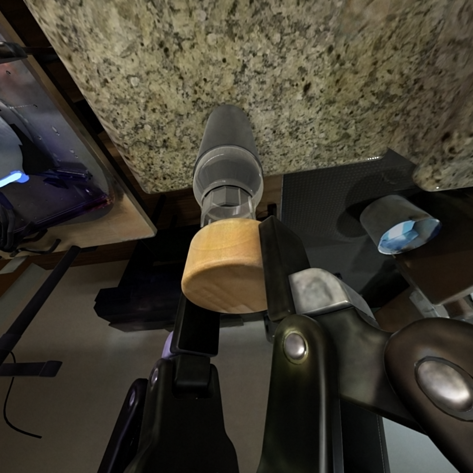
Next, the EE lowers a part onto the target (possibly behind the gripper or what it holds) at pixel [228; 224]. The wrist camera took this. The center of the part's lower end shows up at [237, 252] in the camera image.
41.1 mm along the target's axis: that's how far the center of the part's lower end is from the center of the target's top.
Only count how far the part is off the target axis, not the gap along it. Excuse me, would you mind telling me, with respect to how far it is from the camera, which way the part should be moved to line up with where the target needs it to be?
Farther from the camera

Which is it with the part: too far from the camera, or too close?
Too close to the camera, 18.6 mm.

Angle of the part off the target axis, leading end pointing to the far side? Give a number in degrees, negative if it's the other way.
1

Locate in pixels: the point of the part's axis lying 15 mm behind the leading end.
[237, 277]

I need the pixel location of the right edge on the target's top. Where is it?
[256, 224]

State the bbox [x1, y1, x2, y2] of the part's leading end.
[190, 217, 284, 277]

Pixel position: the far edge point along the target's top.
[228, 243]

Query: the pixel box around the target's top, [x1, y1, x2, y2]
[200, 202, 255, 242]

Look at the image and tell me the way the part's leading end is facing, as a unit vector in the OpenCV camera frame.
[0.00, -0.72, 0.69]

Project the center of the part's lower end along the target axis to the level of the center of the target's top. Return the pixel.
[235, 205]
